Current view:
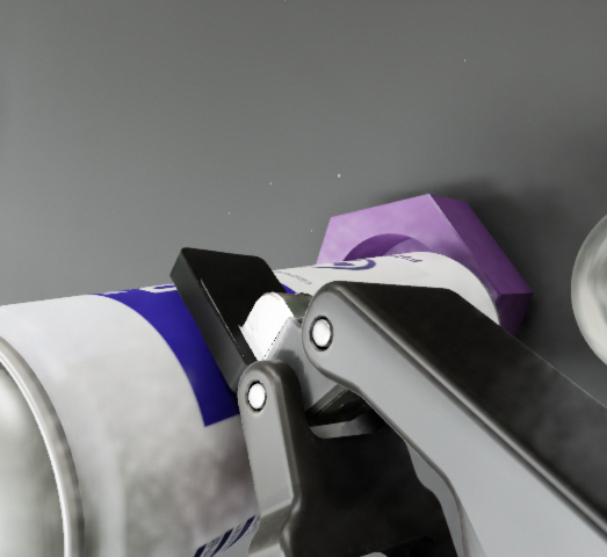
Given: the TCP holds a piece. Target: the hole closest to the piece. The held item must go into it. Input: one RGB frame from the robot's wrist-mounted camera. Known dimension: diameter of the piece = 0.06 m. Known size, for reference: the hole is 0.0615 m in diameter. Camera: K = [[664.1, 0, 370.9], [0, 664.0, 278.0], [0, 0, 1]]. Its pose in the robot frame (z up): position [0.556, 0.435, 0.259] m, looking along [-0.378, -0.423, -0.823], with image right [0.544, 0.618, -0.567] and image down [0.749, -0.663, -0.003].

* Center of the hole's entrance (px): (388, 309)
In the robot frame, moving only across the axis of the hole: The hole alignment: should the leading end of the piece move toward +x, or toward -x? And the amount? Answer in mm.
-x, 20.5 mm
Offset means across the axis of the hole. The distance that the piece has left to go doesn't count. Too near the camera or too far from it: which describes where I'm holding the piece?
Too near the camera.
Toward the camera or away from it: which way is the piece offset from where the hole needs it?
Toward
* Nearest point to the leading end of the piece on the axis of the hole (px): (379, 309)
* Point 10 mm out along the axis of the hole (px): (374, 309)
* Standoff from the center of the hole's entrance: 6.2 mm
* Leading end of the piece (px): (429, 330)
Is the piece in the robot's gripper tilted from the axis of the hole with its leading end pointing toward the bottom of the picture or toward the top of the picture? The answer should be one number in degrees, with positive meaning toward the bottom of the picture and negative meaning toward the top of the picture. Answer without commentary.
-5.9
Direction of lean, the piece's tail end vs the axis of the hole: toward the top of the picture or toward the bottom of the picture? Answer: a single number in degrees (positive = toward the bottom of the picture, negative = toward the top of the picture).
5.9
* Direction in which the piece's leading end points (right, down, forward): [0.53, -0.10, 0.84]
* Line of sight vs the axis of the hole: 33.2 degrees
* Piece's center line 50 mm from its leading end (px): (356, 355)
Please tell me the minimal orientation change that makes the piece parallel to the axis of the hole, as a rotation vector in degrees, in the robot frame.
[-2, -6, 0]
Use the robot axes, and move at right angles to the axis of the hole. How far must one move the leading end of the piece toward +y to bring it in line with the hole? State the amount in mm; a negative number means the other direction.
-12.4
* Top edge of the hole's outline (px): (381, 234)
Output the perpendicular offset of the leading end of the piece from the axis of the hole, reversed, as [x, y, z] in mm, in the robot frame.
[-20.5, -12.4, 0.0]
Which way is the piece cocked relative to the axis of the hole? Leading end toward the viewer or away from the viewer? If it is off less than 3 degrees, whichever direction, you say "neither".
neither
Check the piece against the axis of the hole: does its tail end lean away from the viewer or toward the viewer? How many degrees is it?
Toward, 1.4 degrees
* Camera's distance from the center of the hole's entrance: 27.0 cm
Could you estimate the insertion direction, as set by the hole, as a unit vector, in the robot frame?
[0.00, 0.00, -1.00]
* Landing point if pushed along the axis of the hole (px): (437, 329)
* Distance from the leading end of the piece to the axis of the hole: 23.9 mm
